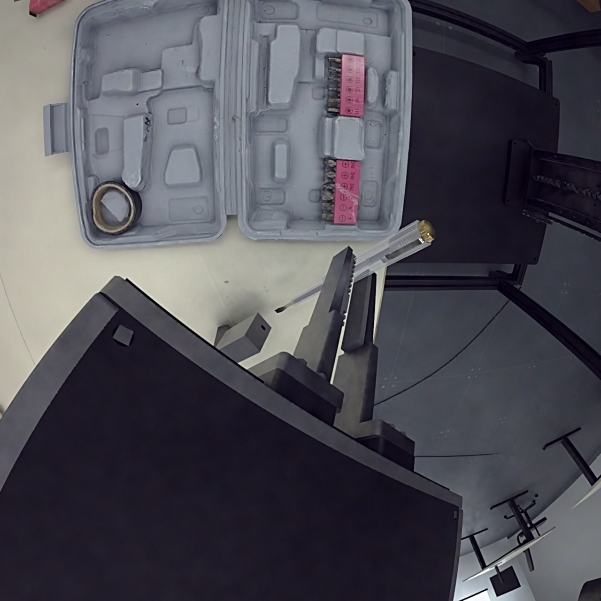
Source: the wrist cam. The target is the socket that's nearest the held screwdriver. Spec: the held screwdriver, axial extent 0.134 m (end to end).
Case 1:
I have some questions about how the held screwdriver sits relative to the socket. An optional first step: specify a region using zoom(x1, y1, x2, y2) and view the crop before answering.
zoom(230, 260, 330, 360)
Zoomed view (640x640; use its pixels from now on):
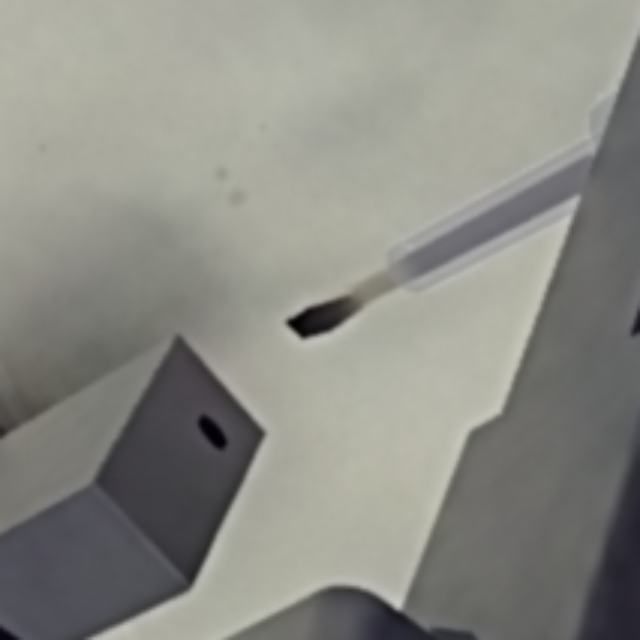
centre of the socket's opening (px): (212, 432)
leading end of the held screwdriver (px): (294, 330)
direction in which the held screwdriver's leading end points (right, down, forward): [-0.60, 0.32, 0.74]
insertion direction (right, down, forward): [-0.77, 0.43, 0.47]
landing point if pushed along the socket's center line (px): (200, 383)
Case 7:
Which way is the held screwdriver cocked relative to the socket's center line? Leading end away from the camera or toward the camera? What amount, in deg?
away, 19 degrees
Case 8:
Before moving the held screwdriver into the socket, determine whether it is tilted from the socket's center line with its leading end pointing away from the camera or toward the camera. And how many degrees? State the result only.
away, 19 degrees
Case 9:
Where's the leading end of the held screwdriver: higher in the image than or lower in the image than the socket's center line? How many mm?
higher, 5.9 mm
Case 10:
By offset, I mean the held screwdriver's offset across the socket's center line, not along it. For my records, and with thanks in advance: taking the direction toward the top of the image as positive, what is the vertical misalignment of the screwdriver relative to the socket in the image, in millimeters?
+5.9 mm
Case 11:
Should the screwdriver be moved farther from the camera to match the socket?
No
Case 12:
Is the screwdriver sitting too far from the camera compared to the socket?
Yes
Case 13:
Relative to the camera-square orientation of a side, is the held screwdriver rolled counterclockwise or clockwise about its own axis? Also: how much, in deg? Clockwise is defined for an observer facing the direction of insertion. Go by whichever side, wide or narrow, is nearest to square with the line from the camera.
Can't tell exactly from this view: somewhere between 3 degrees counterclockwise and 38 degrees counterclockwise. I'd look again from closer, or from another side.
